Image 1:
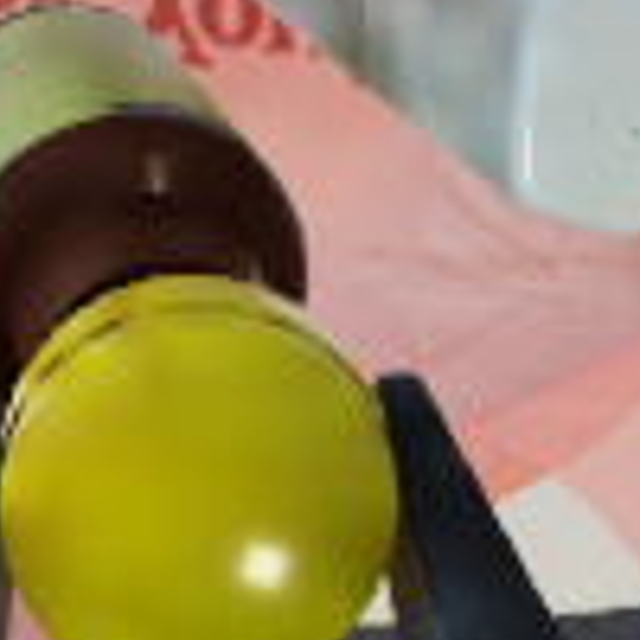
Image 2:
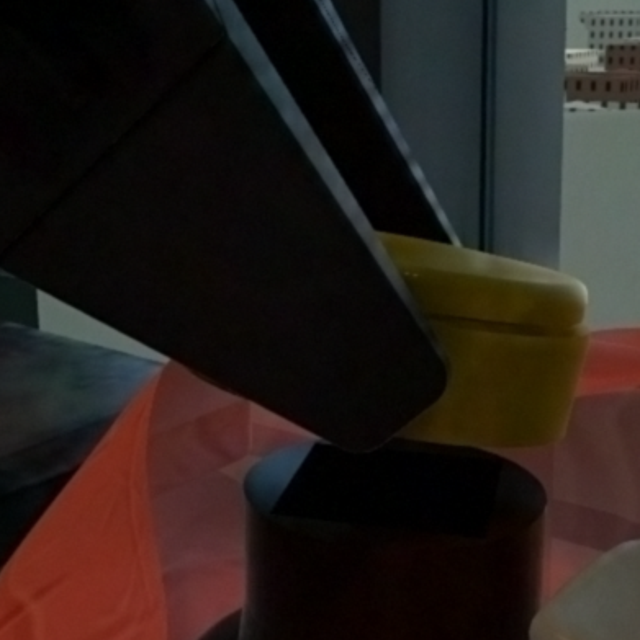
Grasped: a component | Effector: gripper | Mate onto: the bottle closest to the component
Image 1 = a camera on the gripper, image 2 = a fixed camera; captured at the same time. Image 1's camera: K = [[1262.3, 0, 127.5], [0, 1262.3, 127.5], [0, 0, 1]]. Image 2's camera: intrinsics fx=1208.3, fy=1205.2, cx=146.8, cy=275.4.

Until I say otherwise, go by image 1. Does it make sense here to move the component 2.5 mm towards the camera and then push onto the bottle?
No. Tilt the component's tail end 6 degrees right and 10 degrees away from the camera, pivoting on its leading end. Then make that move, and push it straight on.
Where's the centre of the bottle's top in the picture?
(167, 386)
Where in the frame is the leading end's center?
(190, 454)
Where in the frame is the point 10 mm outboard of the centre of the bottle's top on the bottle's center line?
(185, 431)
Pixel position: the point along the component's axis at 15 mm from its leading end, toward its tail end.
(199, 519)
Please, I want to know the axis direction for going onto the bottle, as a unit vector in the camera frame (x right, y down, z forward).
[-0.16, -0.29, 0.94]
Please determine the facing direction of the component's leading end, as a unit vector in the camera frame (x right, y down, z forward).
[-0.01, -0.16, 0.99]
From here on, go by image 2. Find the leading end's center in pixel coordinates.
(367, 388)
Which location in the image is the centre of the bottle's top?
(391, 485)
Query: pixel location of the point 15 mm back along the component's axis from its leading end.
(394, 247)
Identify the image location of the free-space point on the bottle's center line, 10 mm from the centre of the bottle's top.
(392, 394)
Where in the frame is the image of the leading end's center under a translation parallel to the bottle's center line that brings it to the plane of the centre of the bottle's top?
(367, 483)
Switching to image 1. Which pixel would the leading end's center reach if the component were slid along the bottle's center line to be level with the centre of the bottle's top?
(171, 405)
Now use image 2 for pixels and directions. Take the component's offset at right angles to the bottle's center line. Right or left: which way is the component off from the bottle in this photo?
It's off to the left.
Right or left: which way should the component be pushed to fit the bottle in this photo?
It should be pushed to the right.
